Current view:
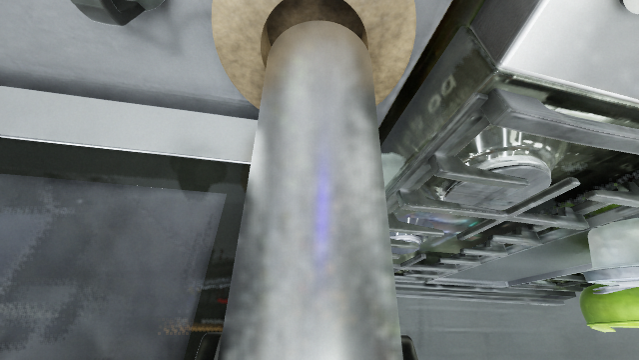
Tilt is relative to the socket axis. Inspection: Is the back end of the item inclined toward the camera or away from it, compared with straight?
The back end is inclined 9° away from the camera.

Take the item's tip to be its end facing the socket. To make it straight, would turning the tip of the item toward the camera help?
No

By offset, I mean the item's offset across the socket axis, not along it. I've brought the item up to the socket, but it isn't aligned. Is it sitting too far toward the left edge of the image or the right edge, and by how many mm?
The right edge, 4 mm

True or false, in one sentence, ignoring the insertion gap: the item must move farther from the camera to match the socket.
False, it must not move farther from the camera.
